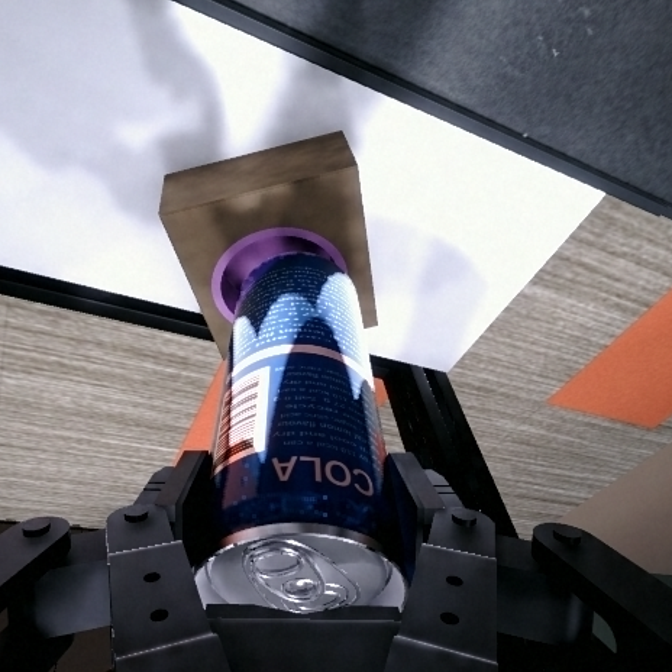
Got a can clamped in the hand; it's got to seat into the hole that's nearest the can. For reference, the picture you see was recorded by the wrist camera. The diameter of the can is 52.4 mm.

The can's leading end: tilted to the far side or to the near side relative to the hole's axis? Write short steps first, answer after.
If it were straight, the can would be seen about 40° from end-on
It's seen about 32° from end-on
Its tail end leans 40 - 32 = 8° to the near side, so its leading end points to the far side
Answer: far side
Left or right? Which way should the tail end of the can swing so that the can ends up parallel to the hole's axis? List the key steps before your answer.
Leading end at [297, 297]
50 mm back along its center line: [297, 368]
If it were straight, that would be at [312, 381]
The difference has a component of 13.0 px left
At about 2.69 px/mm, that's 13.0 / 2.69 = 4.8 mm
Its tail end leans asin(4.8 / 50) = 6° that way, so its leading end points right
Answer: right
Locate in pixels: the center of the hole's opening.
[280, 286]
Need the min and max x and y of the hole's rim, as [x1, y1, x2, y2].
[220, 235, 338, 330]
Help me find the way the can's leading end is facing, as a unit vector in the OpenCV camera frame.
[0.01, -0.57, 0.82]
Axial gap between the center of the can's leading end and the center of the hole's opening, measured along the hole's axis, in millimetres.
8.9 mm
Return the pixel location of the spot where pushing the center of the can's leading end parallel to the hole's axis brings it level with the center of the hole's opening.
[295, 284]
